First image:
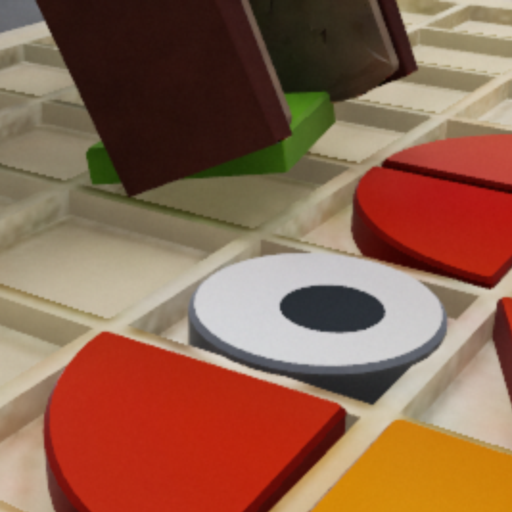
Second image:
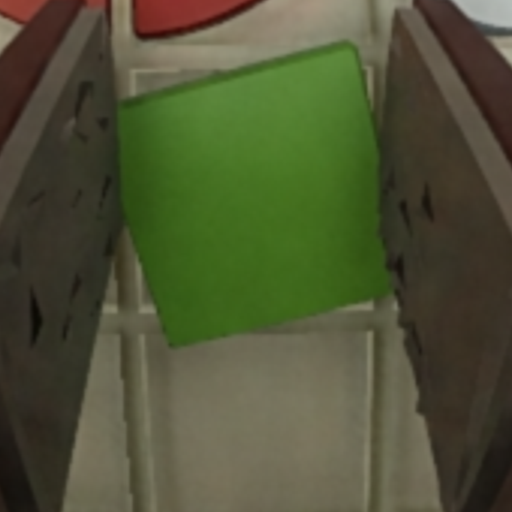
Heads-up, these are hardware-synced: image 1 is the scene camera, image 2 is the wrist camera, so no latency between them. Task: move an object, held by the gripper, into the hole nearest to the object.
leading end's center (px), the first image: (218, 151)
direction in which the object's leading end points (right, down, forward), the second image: [-0.02, -0.25, 0.97]
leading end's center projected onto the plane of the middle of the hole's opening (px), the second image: (256, 190)
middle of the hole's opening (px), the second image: (253, 192)
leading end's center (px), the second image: (256, 193)
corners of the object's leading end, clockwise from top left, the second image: (98, 106), (350, 38), (404, 274), (173, 332)
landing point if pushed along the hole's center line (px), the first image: (218, 176)
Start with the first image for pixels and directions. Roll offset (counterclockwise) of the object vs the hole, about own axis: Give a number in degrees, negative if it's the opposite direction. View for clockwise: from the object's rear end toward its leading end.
+14
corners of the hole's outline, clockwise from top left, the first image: (78, 184), (190, 132), (352, 167), (254, 229)
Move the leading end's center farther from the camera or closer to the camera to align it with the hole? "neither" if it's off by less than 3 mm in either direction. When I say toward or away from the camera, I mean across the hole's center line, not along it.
neither
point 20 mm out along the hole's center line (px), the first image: (220, 24)
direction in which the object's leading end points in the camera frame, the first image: [0.15, 0.91, 0.38]
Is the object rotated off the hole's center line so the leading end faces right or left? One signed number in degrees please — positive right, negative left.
+9
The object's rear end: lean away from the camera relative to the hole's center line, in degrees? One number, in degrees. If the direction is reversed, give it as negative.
+6
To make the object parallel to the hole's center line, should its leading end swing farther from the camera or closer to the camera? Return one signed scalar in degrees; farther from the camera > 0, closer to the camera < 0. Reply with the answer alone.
+6
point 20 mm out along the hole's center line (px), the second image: (256, 215)
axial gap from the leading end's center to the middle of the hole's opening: 3.5 mm
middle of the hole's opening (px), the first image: (218, 175)
